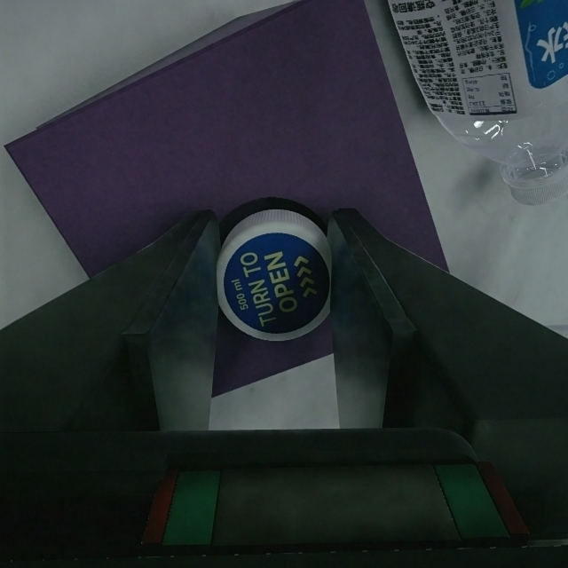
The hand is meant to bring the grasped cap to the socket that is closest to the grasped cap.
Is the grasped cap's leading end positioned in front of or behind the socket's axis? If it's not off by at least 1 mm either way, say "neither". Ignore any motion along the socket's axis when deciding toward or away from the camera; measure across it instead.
neither
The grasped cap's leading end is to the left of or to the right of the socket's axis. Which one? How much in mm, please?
Right, 1.2 mm
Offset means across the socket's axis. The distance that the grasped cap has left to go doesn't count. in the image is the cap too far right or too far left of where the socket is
too far right
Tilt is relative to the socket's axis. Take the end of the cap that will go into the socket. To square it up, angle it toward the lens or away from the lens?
Toward the lens
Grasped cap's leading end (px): (276, 266)
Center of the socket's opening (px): (272, 259)
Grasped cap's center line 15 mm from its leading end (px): (276, 283)
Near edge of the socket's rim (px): (273, 197)
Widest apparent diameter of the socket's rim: 127 px
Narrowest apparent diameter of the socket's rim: 118 px
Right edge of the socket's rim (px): (335, 260)
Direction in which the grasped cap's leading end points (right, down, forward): [-0.02, -0.31, 0.95]
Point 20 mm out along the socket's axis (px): (271, 290)
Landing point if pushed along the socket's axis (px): (276, 260)
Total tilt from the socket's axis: 6°
